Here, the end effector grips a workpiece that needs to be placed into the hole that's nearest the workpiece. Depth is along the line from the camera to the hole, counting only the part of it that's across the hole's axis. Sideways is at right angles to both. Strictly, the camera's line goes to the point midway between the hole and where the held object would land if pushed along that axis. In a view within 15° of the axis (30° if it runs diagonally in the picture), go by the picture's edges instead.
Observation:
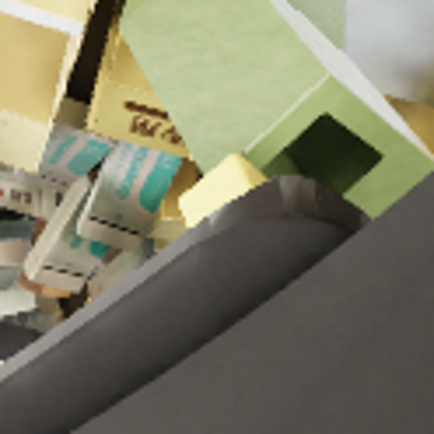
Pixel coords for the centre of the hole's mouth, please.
(325, 164)

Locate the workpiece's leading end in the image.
(247, 207)

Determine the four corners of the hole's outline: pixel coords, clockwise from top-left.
(256, 172), (324, 110), (385, 156), (326, 209)

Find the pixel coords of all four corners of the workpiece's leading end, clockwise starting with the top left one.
(174, 198), (233, 148), (313, 215), (258, 259)

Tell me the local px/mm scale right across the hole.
5.1

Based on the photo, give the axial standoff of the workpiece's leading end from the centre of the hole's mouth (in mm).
3.2

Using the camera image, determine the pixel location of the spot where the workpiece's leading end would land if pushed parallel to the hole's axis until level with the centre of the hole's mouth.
(239, 195)

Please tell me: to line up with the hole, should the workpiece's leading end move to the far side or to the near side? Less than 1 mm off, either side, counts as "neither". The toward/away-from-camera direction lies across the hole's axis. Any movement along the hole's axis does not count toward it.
Far side

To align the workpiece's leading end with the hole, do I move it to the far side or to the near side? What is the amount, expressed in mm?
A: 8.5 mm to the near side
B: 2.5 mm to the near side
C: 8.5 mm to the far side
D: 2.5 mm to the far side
C

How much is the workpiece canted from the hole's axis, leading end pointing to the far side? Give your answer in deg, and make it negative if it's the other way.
15

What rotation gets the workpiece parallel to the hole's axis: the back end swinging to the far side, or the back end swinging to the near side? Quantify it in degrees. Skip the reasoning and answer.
15° to the far side
